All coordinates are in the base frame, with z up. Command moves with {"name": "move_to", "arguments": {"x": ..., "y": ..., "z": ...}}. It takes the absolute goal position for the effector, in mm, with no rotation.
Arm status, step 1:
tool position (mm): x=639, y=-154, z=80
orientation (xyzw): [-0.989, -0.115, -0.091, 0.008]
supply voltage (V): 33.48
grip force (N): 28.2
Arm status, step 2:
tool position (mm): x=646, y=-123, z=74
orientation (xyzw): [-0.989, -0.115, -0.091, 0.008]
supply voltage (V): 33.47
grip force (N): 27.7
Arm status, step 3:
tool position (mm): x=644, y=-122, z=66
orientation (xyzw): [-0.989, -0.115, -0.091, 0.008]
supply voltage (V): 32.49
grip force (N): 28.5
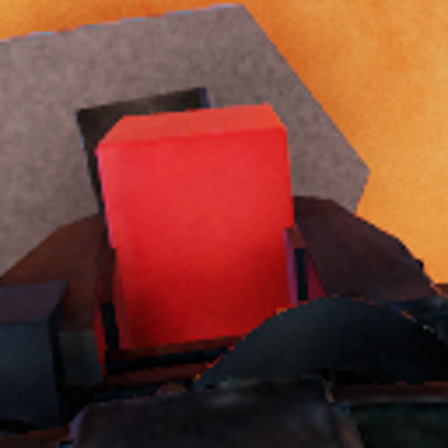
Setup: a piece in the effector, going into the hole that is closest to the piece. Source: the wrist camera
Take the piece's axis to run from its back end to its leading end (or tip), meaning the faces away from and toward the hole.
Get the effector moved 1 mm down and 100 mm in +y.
{"name": "move_to", "arguments": {"x": 644, "y": -22, "z": 65}}
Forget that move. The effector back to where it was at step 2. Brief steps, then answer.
Now at x=644, y=-122, z=66
Move by x=2, y=-1, z=8
x: 644 + 2 = 646
y: -122 - 1 = -123
z: 66 + 8 = 74
So: {"name": "move_to", "arguments": {"x": 646, "y": -123, "z": 74}}
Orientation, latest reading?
[-0.989, -0.115, -0.091, 0.008]
